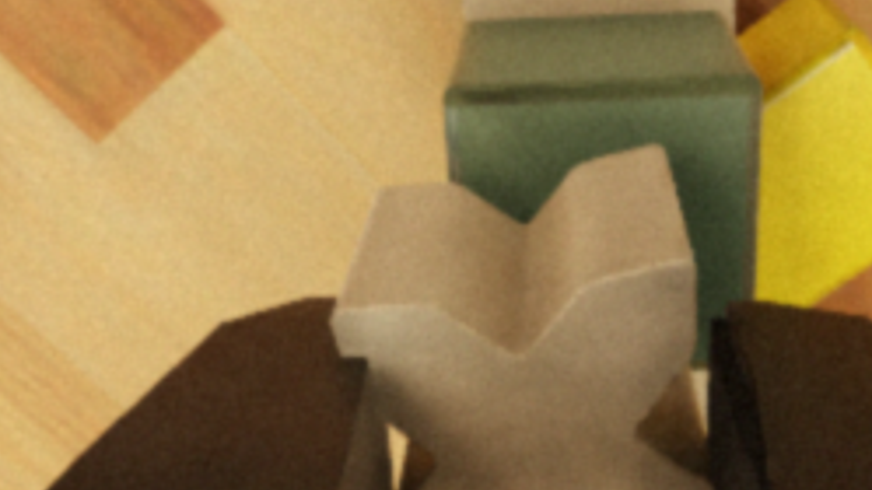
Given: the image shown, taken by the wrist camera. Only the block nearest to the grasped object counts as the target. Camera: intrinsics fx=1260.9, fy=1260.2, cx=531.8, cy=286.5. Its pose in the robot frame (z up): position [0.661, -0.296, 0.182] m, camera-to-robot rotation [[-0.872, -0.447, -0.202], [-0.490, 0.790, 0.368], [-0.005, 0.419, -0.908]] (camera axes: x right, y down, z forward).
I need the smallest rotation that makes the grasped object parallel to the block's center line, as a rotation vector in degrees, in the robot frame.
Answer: [0, 0, 0]
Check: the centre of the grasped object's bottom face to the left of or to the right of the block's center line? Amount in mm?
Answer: left, 6 mm
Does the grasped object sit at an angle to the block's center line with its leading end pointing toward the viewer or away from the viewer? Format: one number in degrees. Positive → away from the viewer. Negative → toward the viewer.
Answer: 0
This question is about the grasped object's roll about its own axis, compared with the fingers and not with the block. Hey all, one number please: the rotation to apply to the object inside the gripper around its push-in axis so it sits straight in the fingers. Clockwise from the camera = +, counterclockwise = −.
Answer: 7°
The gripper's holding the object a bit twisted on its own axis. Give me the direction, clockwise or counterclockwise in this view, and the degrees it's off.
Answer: Counterclockwise, 7°
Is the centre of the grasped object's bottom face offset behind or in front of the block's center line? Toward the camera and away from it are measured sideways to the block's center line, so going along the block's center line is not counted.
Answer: behind
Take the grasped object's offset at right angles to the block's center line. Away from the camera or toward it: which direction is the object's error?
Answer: Away from the camera.
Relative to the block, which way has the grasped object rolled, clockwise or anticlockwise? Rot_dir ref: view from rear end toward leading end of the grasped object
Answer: anticlockwise
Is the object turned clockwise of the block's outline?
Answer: No.
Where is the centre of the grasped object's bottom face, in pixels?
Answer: [540, 297]
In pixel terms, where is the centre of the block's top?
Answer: [605, 239]
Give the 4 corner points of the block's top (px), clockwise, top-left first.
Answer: [439, 89], [766, 77], [755, 374], [461, 384]
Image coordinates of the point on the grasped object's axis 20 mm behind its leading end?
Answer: [538, 414]
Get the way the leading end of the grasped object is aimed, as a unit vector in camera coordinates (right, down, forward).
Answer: [0.01, -0.42, 0.91]
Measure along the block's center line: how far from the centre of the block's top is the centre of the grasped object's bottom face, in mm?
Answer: 10 mm
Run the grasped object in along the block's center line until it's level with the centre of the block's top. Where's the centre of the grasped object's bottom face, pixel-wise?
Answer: [539, 253]
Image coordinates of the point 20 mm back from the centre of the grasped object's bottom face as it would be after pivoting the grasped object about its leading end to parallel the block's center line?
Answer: [540, 414]
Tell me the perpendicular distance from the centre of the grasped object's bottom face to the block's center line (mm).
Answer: 6 mm
